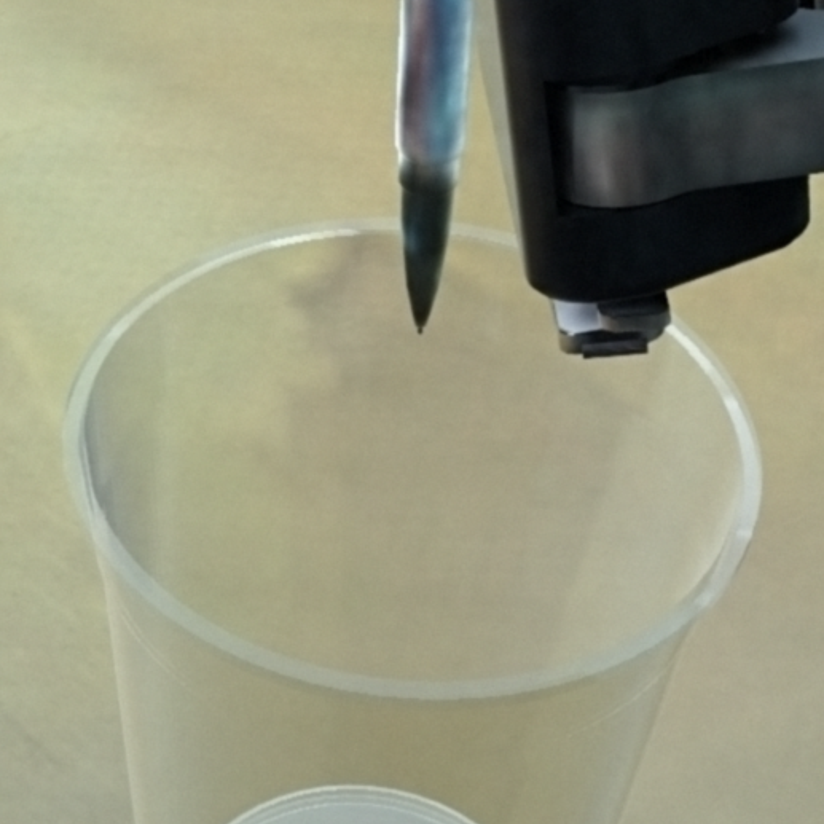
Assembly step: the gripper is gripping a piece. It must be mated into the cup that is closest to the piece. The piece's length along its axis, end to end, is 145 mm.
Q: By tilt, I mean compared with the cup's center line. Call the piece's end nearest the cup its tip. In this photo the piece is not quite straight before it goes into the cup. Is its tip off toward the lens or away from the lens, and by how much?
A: Toward the lens, 2.7°
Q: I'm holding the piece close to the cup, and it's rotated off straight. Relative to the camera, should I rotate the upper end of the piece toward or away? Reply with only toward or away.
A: toward
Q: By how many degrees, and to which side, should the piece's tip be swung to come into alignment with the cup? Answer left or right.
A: 2.0 degrees, left
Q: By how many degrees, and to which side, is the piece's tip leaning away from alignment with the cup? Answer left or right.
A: 2.0 degrees, right
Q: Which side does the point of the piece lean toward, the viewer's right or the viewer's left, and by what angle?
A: The viewer's right, 2.0°
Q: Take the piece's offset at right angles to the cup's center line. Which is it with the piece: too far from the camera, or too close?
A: Too far from the camera, 15.3 mm.
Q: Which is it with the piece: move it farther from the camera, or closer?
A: Move it closer to the camera, 15.3 mm.
